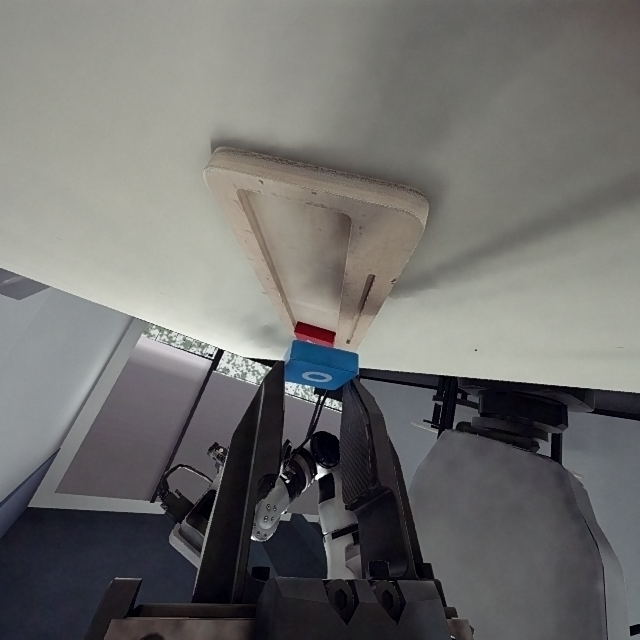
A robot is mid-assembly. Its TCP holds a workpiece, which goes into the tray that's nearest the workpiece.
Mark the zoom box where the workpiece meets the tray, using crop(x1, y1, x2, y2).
crop(190, 60, 550, 420)
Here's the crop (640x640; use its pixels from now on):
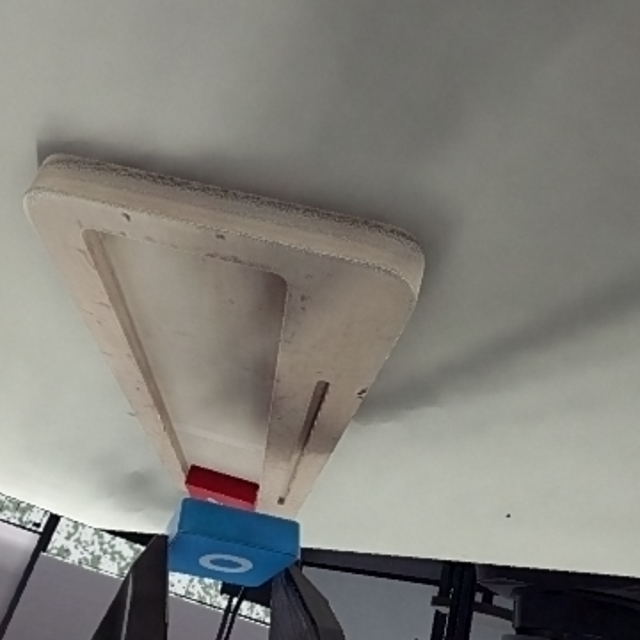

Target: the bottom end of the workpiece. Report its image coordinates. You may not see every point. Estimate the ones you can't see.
(226,531)

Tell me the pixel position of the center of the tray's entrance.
(209,423)

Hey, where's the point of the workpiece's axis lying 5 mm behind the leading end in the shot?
(224,547)

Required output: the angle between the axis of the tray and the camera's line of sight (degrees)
69

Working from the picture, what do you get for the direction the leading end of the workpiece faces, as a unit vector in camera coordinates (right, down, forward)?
[0.09, -0.85, 0.52]

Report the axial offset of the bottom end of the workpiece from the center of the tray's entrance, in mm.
28.0

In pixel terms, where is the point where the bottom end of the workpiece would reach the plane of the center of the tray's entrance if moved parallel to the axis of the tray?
(254,442)

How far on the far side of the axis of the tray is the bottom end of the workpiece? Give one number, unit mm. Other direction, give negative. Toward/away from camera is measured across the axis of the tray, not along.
3.3

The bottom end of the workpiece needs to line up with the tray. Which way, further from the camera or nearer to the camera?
Nearer

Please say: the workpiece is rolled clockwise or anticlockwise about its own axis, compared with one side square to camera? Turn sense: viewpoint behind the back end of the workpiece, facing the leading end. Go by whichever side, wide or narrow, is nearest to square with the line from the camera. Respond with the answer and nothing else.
Clockwise

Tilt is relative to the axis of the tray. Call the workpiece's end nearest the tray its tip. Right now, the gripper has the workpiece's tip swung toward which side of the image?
Left

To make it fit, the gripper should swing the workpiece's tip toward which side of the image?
Right

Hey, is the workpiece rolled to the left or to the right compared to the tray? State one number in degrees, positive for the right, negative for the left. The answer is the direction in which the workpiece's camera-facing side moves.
18

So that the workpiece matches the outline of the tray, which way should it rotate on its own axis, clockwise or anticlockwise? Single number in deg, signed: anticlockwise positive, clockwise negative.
18

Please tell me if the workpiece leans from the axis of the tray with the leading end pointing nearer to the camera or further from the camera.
Further
